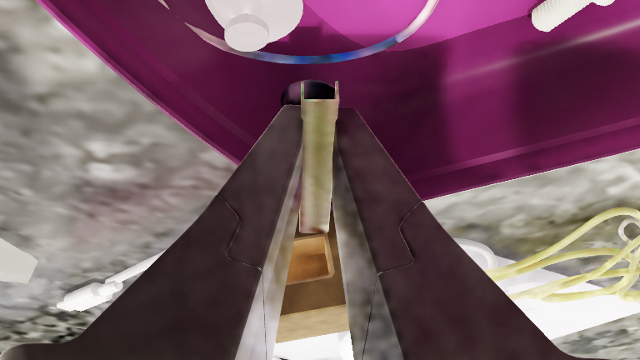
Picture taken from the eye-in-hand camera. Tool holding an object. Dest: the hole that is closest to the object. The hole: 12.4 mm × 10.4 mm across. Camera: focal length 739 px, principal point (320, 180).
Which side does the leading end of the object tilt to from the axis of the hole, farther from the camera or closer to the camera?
Closer
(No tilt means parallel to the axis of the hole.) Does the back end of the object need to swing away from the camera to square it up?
No
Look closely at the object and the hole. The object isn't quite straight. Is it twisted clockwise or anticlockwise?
clockwise
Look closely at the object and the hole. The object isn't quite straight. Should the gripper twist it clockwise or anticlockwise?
anticlockwise
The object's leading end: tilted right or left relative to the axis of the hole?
Left
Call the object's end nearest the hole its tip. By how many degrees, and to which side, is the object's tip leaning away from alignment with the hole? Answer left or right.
3.7 degrees, left
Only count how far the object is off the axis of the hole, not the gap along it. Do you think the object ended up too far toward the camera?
No
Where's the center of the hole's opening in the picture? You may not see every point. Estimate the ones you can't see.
(303, 259)
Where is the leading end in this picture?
(313, 224)
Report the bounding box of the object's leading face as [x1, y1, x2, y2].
[299, 215, 328, 233]
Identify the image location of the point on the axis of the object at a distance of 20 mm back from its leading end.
(316, 177)
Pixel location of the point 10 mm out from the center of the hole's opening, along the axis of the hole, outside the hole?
(301, 242)
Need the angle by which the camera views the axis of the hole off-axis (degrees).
23.3
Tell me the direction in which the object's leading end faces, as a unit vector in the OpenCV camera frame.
[-0.03, 0.56, 0.83]
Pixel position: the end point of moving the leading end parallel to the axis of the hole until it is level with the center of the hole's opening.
(314, 237)
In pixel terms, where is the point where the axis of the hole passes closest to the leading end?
(301, 246)
